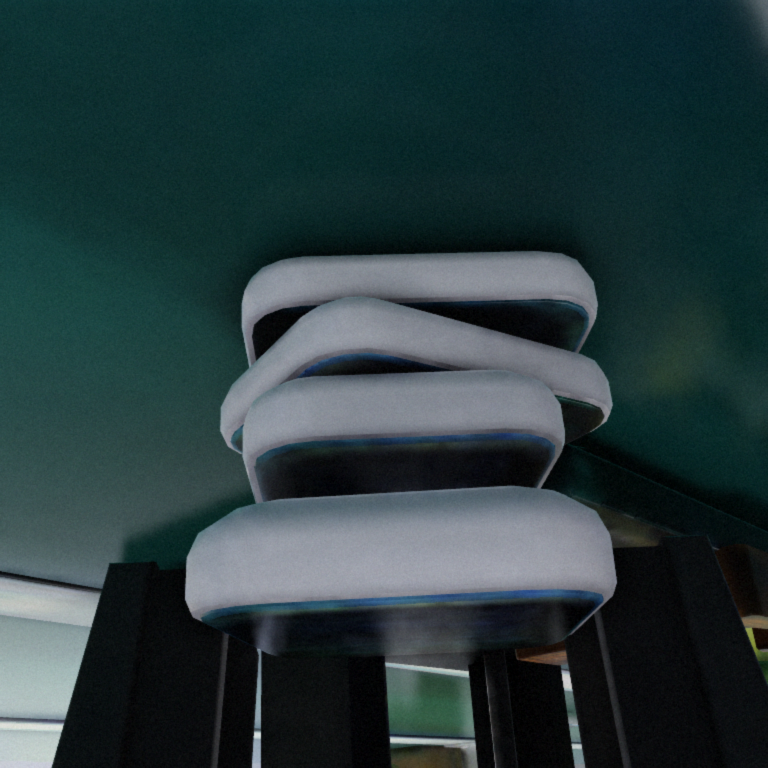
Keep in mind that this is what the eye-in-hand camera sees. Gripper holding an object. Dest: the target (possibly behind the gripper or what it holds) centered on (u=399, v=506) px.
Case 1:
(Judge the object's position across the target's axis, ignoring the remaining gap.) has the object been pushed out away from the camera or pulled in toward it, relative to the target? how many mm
pulled in toward the camera, 19.5 mm
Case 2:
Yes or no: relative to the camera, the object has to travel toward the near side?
No
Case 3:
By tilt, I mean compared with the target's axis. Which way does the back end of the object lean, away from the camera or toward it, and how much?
Away from the camera, 4 degrees.
